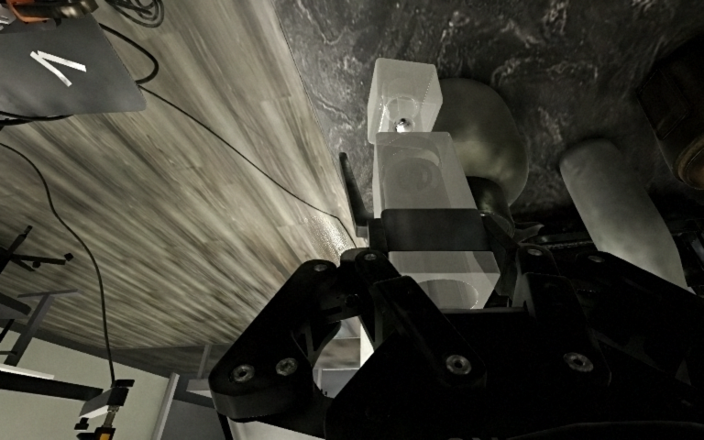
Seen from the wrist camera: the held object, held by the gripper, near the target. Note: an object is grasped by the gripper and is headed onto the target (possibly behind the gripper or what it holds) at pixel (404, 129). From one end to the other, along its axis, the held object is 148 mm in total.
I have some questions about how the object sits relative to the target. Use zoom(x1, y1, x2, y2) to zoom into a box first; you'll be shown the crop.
zoom(350, 80, 480, 210)
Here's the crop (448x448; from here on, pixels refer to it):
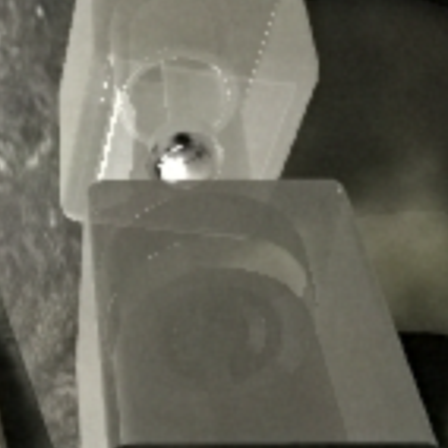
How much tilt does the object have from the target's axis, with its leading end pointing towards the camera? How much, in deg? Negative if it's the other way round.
-7
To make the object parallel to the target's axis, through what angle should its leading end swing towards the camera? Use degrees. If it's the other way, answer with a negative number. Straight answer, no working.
7
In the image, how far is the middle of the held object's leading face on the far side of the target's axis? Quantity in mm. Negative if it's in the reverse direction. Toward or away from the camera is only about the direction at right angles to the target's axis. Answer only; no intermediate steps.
0
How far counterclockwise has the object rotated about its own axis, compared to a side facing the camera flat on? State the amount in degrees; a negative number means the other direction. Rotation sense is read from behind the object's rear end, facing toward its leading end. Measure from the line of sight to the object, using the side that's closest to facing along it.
-15
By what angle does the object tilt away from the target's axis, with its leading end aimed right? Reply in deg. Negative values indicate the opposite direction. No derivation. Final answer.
-3
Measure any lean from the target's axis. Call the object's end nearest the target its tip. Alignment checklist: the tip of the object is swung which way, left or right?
left
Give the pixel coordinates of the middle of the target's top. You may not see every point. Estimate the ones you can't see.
(185, 171)
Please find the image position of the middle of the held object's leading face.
(200, 282)
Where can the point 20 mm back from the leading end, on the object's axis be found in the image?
(213, 349)
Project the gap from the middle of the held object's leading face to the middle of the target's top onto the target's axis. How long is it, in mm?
34 mm
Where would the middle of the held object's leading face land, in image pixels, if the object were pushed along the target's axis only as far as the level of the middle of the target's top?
(188, 170)
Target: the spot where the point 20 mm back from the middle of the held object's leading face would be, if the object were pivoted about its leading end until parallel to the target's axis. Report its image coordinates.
(209, 359)
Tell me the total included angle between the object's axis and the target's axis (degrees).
8
